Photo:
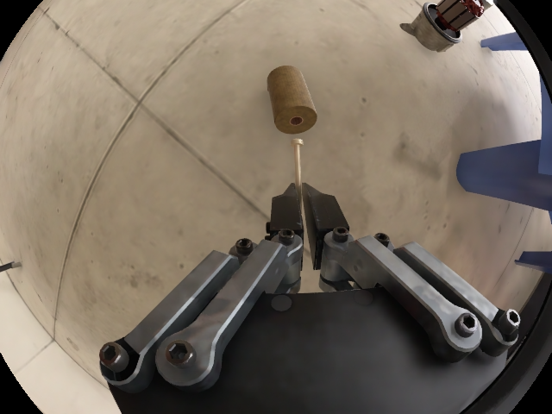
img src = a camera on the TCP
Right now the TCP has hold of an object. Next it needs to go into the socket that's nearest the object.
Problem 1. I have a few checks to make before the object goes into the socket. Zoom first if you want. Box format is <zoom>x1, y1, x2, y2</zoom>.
<zoom>220, 70, 350, 200</zoom>
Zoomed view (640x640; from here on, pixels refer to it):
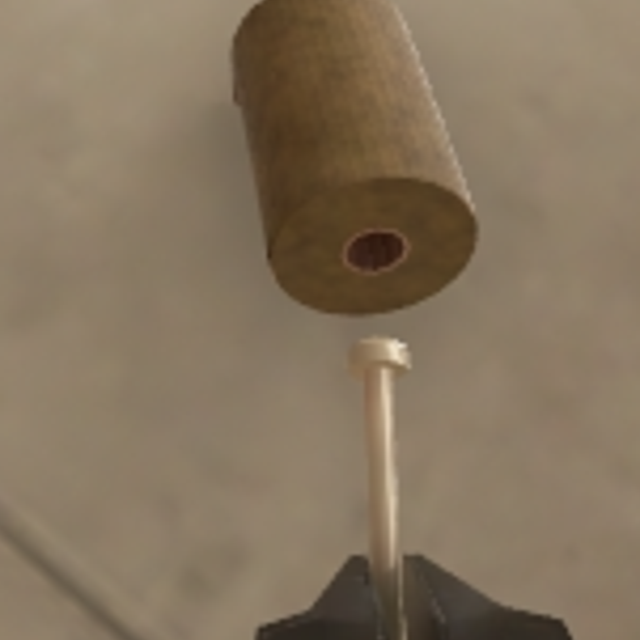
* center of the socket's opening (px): [375, 251]
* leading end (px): [376, 346]
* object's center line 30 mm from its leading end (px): [384, 573]
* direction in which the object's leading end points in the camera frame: [-0.01, -1.00, 0.09]
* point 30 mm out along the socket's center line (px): [417, 417]
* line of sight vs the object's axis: 67.4 deg
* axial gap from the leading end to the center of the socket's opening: 22.9 mm
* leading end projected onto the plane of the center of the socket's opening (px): [346, 220]
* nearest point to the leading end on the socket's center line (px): [406, 374]
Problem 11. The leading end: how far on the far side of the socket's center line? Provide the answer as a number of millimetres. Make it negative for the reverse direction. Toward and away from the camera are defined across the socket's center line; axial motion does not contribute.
-8.0
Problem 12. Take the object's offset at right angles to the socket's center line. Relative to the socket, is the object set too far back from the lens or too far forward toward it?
Too far forward toward the lens, 8.0 mm.
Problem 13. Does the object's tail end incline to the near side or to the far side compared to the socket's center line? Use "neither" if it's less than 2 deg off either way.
far side
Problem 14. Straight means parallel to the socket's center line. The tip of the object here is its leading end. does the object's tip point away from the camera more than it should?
no
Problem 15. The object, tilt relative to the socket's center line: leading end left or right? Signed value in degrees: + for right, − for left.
9.9
